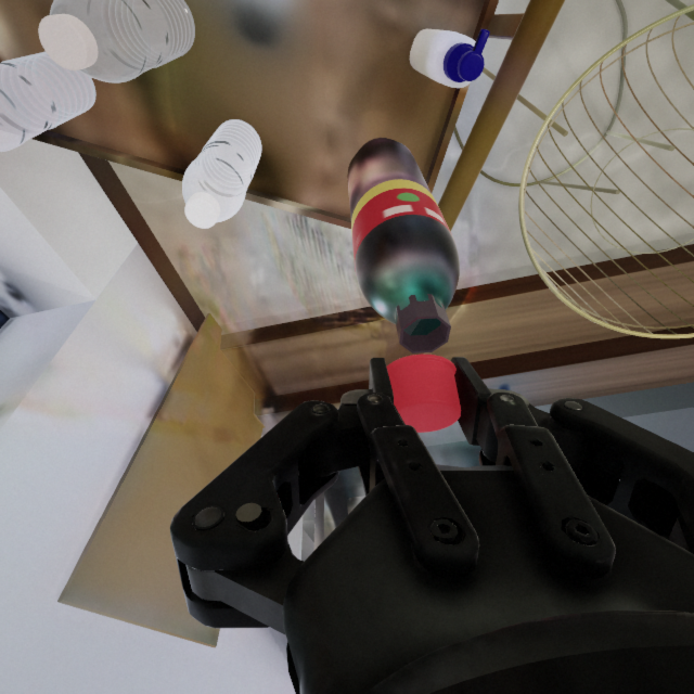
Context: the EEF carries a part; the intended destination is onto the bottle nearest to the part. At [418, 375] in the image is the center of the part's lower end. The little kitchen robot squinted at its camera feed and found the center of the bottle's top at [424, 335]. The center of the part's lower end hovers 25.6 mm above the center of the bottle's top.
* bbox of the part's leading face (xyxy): [380, 353, 456, 393]
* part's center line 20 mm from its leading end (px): [423, 416]
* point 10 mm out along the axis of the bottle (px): [428, 349]
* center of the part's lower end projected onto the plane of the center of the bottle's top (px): [409, 336]

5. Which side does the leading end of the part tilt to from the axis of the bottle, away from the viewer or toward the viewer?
toward

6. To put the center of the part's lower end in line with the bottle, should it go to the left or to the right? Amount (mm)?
right, 7.4 mm

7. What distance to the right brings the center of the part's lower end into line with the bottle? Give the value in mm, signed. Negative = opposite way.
7.4
